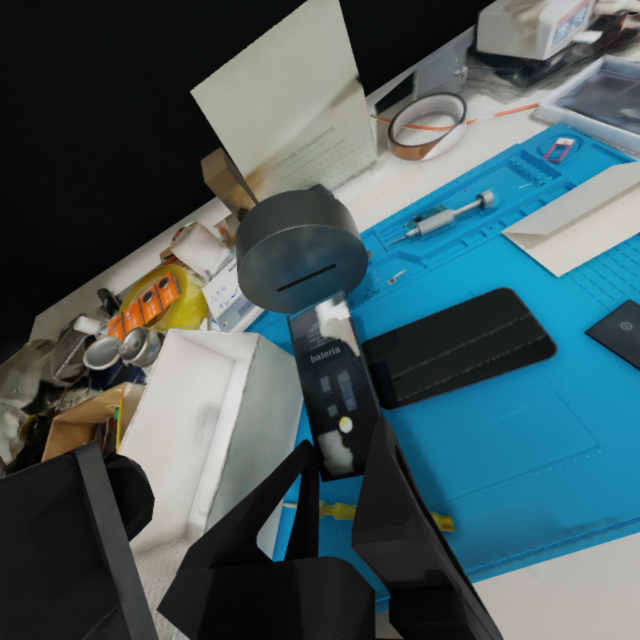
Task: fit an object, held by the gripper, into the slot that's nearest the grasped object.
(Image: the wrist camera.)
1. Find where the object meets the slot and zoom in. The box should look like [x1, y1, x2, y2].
[140, 210, 440, 510]
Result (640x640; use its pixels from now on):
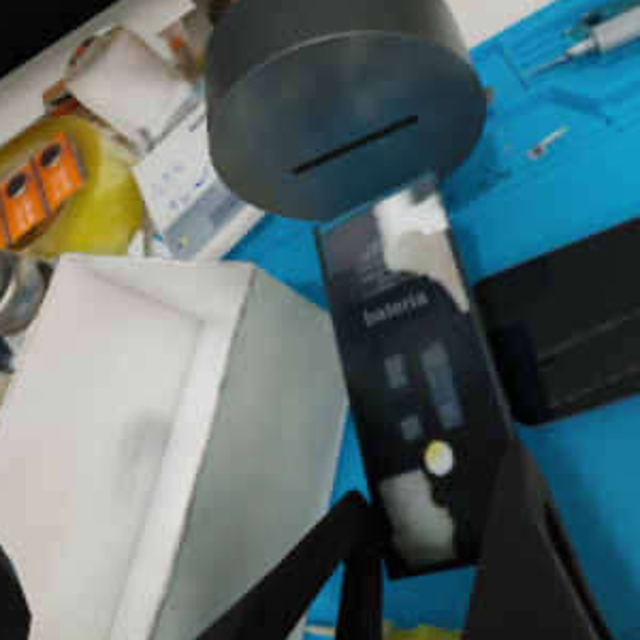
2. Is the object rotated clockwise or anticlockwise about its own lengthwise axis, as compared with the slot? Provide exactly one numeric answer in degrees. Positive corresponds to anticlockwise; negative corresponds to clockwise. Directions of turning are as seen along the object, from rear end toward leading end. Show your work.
Across its leading end, its midline runs from (315, 226) to (430, 171)
Matched to the slot, that would run from (309, 224) to (434, 174)
So it's rolled about 9° anticlockwise
Answer: 9
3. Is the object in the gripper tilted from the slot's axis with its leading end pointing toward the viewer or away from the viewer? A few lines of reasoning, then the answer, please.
Leading end at (370, 200)
50 mm back along its center line: (408, 346)
If it were straight, that would be at (403, 341)
The difference has a component of 8.2 px away from the viewer
At about 1.12 px/mm, that's 8.2 / 1.12 = 7.3 mm
Its rear end leans asin(7.3 / 50) = 8° that way, so its leading end points toward the viewer
Answer: toward
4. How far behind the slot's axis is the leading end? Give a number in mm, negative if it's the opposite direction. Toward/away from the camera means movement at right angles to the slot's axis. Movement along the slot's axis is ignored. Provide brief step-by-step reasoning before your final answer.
Leading end at (370, 200), slot at (352, 146)
Gap along the axis ≈ 20.1 mm
Pushed straight in, it lands at (359, 153)
Its miss has a component of 8.7 px away from the viewer
Scale that way ≈ 1.84 px/mm
Offset = 8.7 / 1.84 = 4.7 mm
Answer: 4.7
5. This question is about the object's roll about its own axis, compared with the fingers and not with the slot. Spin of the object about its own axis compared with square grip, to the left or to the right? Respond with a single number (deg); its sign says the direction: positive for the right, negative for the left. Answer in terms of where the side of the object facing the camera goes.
0
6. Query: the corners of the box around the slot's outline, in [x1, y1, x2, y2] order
[288, 113, 419, 175]
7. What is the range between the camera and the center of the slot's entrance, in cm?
19.7 cm
